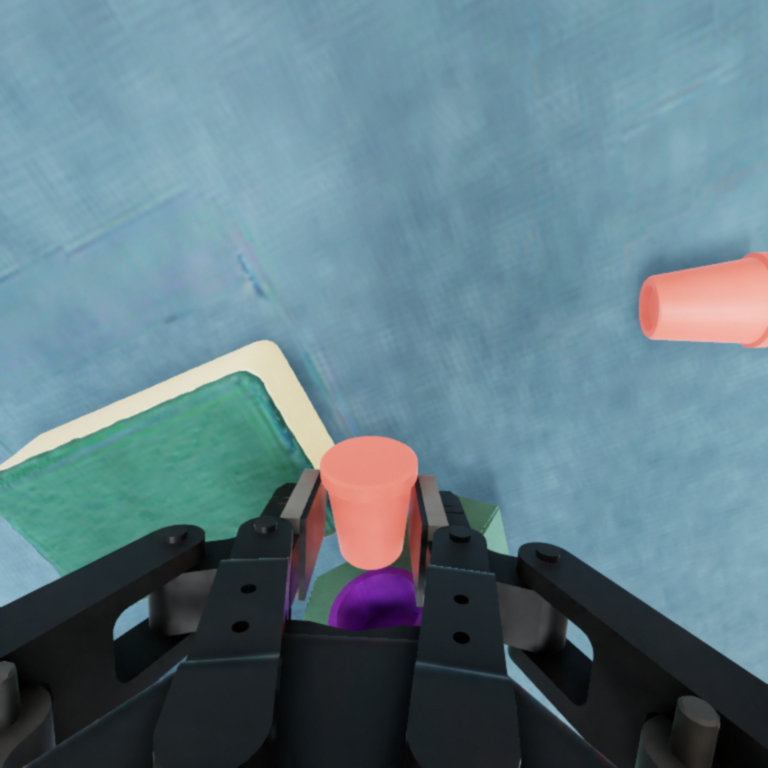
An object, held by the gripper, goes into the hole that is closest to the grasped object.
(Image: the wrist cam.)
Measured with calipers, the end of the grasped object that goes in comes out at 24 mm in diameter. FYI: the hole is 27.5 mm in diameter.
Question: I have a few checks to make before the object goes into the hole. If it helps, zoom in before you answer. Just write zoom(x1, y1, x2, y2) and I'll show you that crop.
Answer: zoom(280, 390, 590, 700)
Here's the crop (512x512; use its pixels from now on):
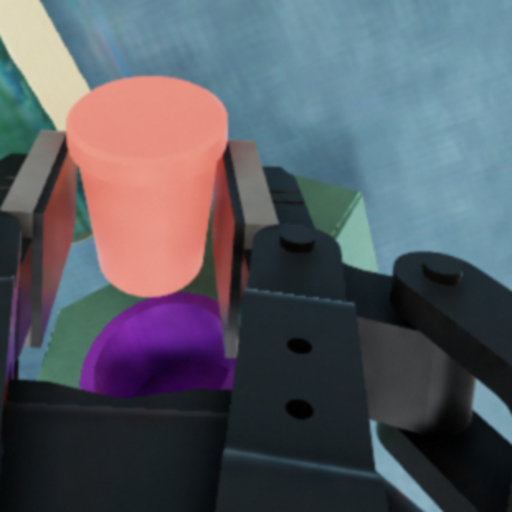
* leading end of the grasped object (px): (151, 260)
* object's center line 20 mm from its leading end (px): (148, 177)
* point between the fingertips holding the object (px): (144, 197)
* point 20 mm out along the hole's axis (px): (132, 286)
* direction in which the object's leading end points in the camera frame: [0.01, 0.92, 0.40]
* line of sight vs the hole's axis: 42 deg
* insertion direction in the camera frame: [0.26, 0.87, 0.41]
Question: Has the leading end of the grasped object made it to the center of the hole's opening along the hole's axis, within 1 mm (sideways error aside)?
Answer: no
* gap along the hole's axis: 14.2 mm
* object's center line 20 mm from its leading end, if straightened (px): (122, 182)
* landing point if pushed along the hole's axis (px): (170, 311)
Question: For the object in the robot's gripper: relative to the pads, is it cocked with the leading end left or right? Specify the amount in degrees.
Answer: right, 4 deg
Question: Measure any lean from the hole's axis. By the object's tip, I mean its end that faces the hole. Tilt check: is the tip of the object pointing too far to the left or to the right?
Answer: left
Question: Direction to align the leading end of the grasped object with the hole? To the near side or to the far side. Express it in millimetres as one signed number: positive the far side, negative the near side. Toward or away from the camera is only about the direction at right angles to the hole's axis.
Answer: -10.7
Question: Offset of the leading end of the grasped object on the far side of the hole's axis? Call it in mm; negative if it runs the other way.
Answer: 10.7
